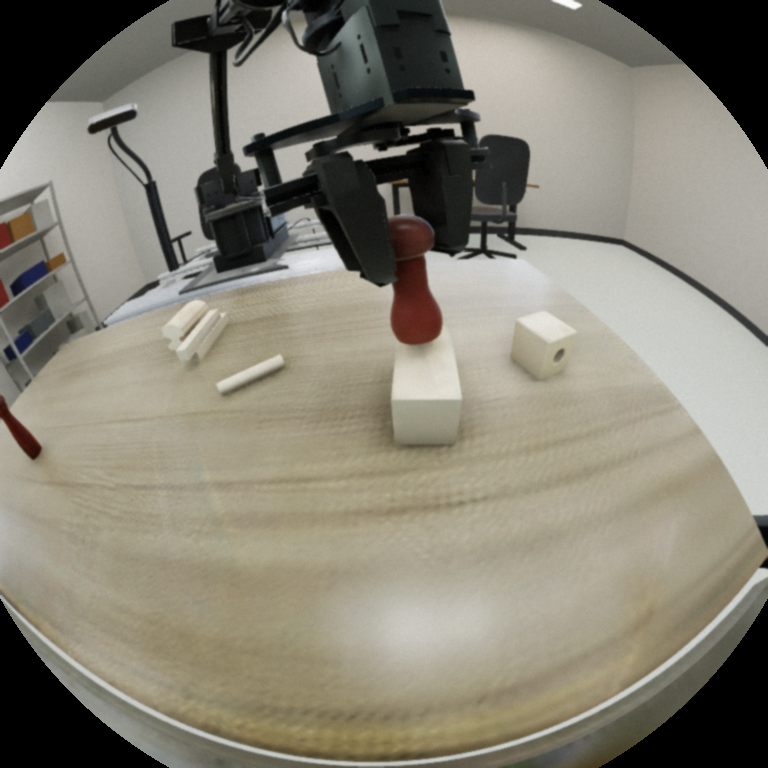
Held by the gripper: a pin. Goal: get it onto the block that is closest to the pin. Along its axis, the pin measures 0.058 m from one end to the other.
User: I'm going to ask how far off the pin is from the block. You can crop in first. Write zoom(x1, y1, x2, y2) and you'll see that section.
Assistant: zoom(300, 160, 560, 420)
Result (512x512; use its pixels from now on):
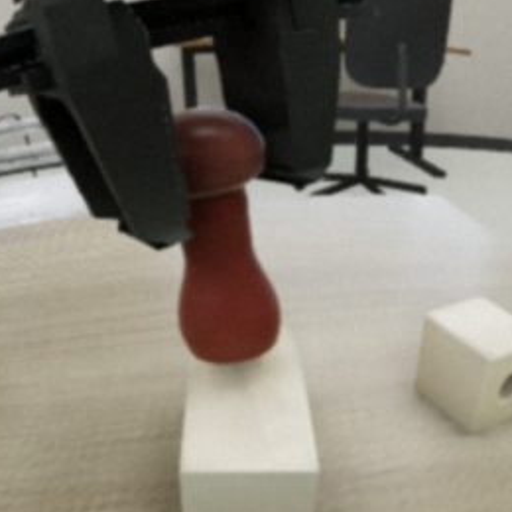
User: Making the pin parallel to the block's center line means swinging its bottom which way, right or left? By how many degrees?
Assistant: 7° left
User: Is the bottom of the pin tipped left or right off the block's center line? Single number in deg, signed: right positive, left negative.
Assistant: 7
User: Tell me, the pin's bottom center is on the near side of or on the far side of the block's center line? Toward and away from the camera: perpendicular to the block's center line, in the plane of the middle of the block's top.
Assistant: far side
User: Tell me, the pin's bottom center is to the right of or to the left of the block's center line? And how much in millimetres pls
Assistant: 3.1 mm left
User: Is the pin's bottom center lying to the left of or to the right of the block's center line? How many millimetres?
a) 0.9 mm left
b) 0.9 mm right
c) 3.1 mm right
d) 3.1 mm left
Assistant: d
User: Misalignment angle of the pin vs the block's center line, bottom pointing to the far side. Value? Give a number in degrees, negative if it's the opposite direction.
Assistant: -1
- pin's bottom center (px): [233, 340]
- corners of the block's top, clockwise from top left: [191, 326], [294, 325], [320, 470], [178, 471]
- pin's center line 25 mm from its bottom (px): [217, 248]
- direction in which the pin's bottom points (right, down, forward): [0.20, 0.77, 0.61]
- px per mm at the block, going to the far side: 2.4
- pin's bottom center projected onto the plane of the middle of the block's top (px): [233, 365]
